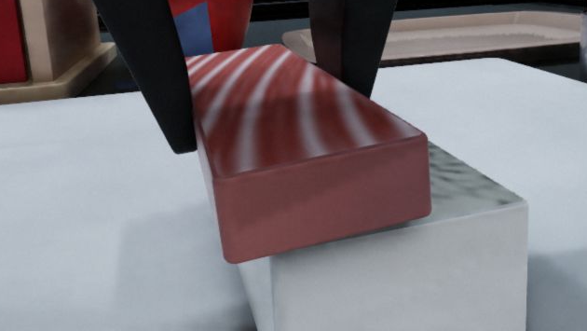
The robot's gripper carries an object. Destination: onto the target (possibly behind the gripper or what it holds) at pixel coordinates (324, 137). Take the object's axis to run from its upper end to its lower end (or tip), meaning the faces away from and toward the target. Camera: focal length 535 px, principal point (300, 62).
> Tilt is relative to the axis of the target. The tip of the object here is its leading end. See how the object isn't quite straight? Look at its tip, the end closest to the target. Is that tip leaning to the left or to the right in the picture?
Right

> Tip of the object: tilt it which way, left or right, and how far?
3° to the left

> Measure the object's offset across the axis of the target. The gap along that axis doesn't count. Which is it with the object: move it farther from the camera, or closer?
Move it farther from the camera, 5.4 mm.

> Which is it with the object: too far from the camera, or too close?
Too close to the camera, 5.4 mm.

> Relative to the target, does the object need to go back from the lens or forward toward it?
Back from the lens, 5.4 mm.

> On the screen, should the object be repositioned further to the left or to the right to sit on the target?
It should be repositioned further to the right.
